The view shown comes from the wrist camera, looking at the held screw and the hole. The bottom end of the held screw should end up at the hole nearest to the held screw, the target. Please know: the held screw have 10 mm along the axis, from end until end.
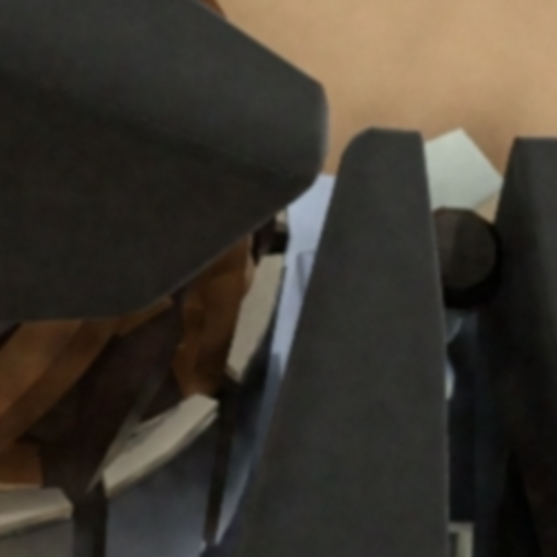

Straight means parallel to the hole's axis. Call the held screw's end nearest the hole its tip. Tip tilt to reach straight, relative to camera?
2° toward the camera.

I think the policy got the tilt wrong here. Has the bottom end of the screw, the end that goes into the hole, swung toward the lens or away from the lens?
away

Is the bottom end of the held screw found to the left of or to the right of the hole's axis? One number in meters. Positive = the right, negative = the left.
0.000

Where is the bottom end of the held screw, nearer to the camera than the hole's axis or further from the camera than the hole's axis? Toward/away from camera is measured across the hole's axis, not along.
Further

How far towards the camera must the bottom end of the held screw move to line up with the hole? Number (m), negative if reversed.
0.003
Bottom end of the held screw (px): [431, 325]
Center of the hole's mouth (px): [413, 377]

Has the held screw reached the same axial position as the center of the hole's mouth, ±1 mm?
Yes
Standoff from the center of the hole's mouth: 0.001 m
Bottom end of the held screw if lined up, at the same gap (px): [415, 373]
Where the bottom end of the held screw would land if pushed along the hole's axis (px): [430, 329]
